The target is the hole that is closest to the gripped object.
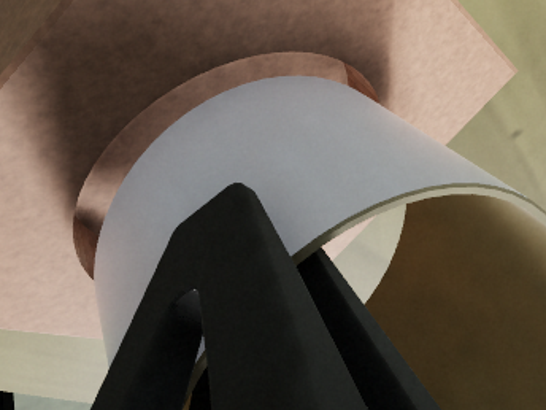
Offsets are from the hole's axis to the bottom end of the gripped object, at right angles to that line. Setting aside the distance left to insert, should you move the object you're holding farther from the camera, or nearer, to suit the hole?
Nearer
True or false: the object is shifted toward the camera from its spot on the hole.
False
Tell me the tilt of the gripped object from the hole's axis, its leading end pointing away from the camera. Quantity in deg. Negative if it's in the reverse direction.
17
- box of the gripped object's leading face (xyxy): [94, 75, 411, 390]
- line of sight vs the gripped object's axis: 43°
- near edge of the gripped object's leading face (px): (195, 107)
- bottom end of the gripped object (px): (271, 239)
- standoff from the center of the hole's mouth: 12.7 mm
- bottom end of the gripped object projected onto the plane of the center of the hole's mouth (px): (249, 198)
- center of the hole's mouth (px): (244, 190)
